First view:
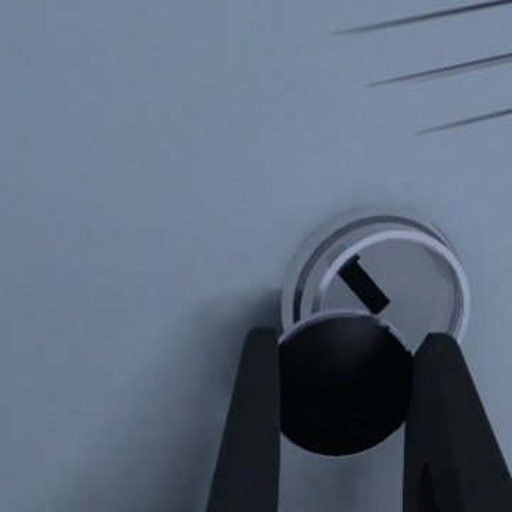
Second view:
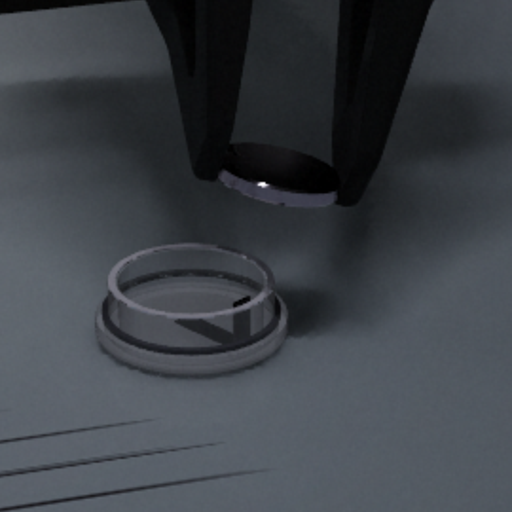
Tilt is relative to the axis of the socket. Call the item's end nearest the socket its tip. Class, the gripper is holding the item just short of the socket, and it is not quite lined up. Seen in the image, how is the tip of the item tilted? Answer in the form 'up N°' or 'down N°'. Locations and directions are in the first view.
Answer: up 3°
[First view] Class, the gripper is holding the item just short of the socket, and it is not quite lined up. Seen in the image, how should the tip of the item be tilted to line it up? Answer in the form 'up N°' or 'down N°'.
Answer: down 3°
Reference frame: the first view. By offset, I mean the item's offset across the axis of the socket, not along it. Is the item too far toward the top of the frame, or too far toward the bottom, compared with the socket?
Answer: Too far toward the bottom
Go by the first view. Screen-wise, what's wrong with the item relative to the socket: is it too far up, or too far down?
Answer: It's too far down on the screen.
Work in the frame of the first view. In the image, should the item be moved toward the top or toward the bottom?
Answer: Top
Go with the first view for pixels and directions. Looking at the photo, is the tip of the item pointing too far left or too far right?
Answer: It's pointing too far right.
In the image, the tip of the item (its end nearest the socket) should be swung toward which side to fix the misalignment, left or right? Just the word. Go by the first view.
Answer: left
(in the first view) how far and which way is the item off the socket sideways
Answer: 13.2 mm left
